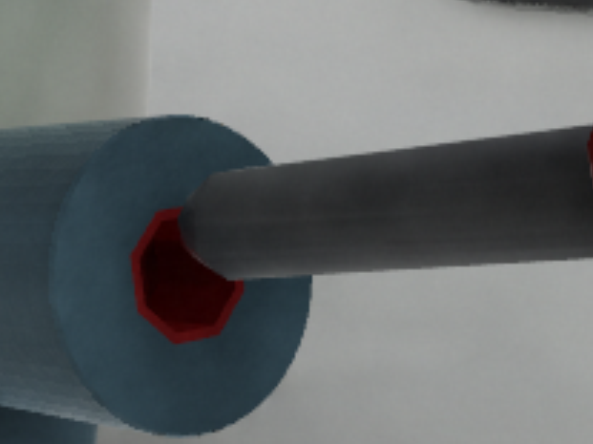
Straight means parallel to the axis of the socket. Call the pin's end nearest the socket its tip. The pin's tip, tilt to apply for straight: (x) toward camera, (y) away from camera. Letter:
y
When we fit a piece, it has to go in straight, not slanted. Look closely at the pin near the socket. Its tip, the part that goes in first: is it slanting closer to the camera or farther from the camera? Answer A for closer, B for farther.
A
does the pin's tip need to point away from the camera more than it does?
yes
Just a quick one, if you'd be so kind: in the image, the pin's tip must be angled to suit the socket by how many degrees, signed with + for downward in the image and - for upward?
-4.1°
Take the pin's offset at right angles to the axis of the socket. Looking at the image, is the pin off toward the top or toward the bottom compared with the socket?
It's off toward the top of the image.
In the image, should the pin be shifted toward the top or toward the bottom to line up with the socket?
Toward the bottom
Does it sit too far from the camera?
No.
